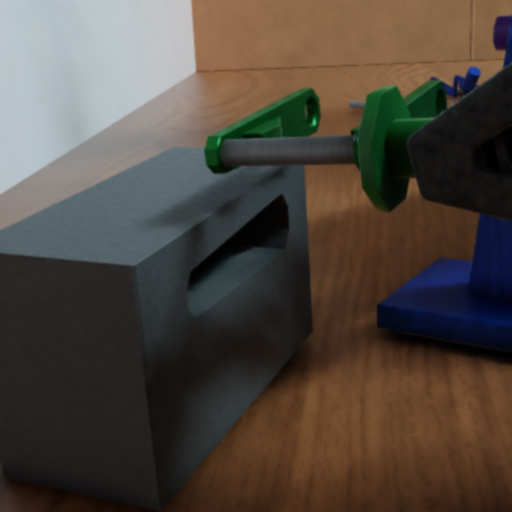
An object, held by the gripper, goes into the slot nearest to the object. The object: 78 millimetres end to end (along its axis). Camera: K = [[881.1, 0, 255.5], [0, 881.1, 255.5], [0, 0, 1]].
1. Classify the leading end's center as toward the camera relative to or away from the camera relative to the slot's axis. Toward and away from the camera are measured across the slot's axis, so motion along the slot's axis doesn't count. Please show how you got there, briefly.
Leading end at (262, 130), slot at (244, 253)
Gap along the axis ≈ 4.2 mm
Pushed straight in, it lands at (249, 129)
Its miss has a component of 1.5 px toward the camera
Scale that way ≈ 1.4 px/mm
Offset = 1.5 / 1.4 = 1.1 mm
=> toward

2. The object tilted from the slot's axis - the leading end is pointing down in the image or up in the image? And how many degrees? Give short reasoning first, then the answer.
Leading end at (262, 130)
30 mm back along its center line: (359, 126)
If it were straight, that would be at (362, 132)
The difference has a component of 5.2 px up in the image
At about 3.67 px/mm, that's 5.2 / 3.67 = 1.4 mm
Its tail end leans asin(1.4 / 30) = 3° that way, so its leading end points down in the image
=> down, 3°

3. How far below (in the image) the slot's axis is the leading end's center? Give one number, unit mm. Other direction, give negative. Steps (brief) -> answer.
Leading end at (262, 130), slot at (244, 253)
Gap along the axis ≈ 4.2 mm
Pushed straight in, it lands at (249, 129)
Its miss has a component of 124.2 px up in the image
Scale that way ≈ 3.42 px/mm
Offset = 124.2 / 3.42 = 36.3 mm
=> -36.3

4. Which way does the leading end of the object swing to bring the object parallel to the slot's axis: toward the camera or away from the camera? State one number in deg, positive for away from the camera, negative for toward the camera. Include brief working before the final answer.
Leading end at (262, 130)
30 mm back along its center line: (359, 126)
If it were straight, that would be at (362, 132)
The difference has a component of 2.6 px toward the camera
At about 1.11 px/mm, that's 2.6 / 1.11 = 2.3 mm
Its tail end leans asin(2.3 / 30) = 4° that way, so its leading end points away from the camera
=> -4

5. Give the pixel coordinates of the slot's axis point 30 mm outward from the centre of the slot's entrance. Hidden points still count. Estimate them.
(340, 262)

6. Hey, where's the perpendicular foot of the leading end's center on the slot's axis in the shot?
(257, 255)
